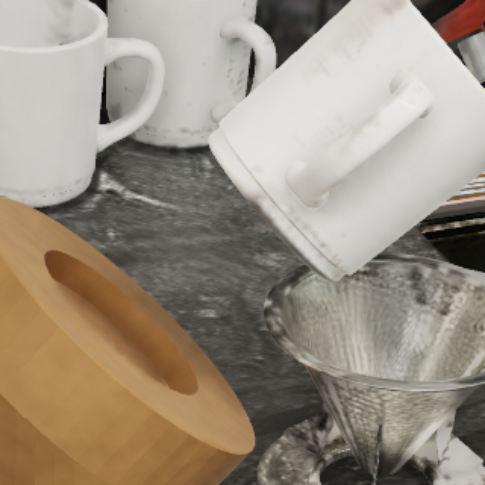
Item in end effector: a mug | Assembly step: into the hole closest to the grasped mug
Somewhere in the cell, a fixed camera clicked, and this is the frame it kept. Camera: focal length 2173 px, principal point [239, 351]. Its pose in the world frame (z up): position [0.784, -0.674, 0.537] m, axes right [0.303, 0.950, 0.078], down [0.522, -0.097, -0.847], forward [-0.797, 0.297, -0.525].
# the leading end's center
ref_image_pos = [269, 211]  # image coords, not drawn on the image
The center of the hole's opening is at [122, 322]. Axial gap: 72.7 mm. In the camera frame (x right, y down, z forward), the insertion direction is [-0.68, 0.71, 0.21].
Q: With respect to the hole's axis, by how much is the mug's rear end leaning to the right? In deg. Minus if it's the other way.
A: 6

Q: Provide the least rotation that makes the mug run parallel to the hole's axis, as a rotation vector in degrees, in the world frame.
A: [6, -1, 1]

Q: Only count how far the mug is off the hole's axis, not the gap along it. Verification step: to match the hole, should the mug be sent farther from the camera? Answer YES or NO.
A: YES

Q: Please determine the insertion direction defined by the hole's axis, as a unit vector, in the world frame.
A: [0.00, -0.65, -0.76]

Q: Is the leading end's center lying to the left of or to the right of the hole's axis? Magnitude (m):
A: 0.0121 m right

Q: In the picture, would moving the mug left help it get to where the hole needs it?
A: Yes

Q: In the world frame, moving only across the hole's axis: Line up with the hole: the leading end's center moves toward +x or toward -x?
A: -x

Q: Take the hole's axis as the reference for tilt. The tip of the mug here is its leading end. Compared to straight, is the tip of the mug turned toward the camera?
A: Yes
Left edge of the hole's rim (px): [46, 251]
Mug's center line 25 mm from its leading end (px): [320, 168]
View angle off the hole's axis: 77 degrees
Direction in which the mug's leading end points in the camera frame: [-0.75, 0.64, 0.16]
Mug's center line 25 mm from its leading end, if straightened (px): [315, 163]
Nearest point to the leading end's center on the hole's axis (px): [249, 186]
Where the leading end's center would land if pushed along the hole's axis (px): [140, 348]
